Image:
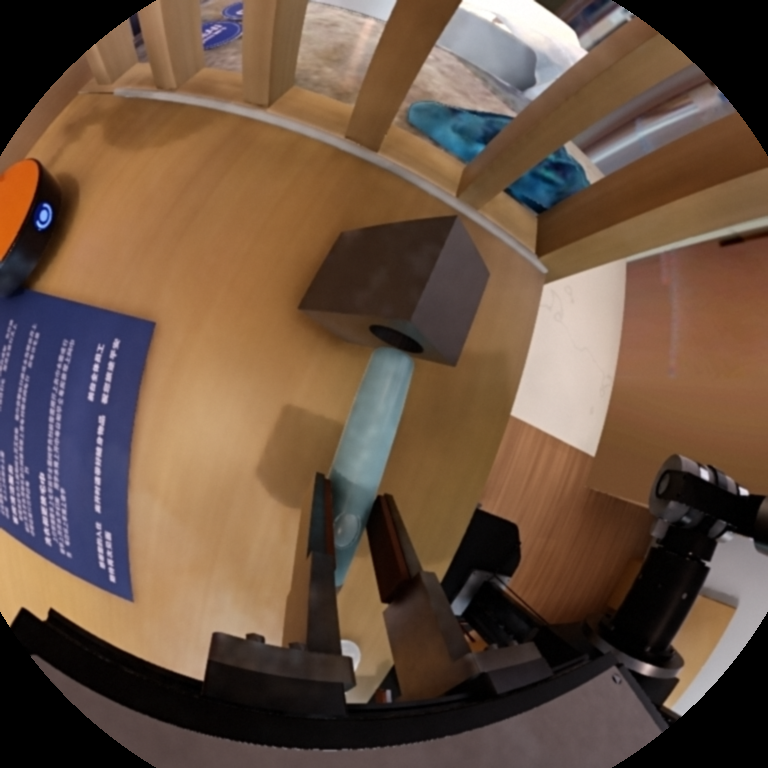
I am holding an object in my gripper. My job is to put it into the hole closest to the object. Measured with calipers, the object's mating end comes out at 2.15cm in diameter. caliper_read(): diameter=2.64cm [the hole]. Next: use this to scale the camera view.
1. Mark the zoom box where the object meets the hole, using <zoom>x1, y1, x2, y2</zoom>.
<zoom>230, 260, 480, 510</zoom>
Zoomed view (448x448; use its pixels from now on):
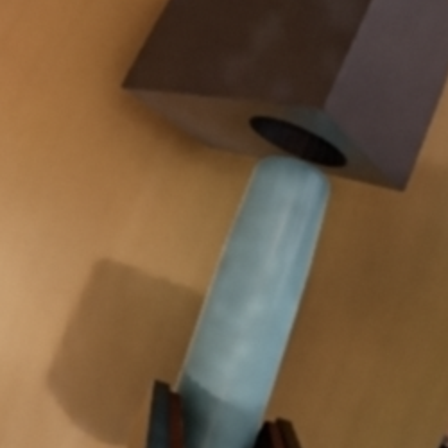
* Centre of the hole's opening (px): [297, 142]
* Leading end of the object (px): [295, 169]
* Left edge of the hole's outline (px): [248, 121]
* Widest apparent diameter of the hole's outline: 107 px
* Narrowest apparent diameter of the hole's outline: 28 px
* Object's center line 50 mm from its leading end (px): [233, 359]
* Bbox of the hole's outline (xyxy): [249, 116, 346, 167]
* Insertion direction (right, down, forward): [0.41, -0.91, 0.12]
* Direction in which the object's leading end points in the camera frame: [0.30, -0.92, 0.24]
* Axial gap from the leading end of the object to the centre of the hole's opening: 5.3 mm
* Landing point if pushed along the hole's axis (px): [303, 151]
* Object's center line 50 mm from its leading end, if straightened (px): [214, 350]
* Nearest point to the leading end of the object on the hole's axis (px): [289, 161]
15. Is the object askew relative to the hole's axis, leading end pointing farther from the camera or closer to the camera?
Farther
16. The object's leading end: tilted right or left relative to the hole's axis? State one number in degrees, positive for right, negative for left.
-6
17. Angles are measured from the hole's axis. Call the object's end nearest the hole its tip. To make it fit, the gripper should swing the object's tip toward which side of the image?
Right
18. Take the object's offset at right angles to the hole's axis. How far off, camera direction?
5.0 mm too far from the camera.
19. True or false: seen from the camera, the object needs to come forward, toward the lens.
True
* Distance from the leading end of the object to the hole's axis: 5.5 mm
